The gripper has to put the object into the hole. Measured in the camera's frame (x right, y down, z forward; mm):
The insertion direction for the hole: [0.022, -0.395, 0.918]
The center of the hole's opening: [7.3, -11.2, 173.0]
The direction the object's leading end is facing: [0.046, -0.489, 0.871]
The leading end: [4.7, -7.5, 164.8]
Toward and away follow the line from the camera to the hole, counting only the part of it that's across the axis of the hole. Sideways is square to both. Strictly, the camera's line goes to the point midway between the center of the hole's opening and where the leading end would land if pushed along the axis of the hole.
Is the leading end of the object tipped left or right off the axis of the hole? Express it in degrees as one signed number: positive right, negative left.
2

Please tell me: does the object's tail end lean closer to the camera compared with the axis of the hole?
no

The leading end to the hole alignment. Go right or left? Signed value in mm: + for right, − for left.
2.4
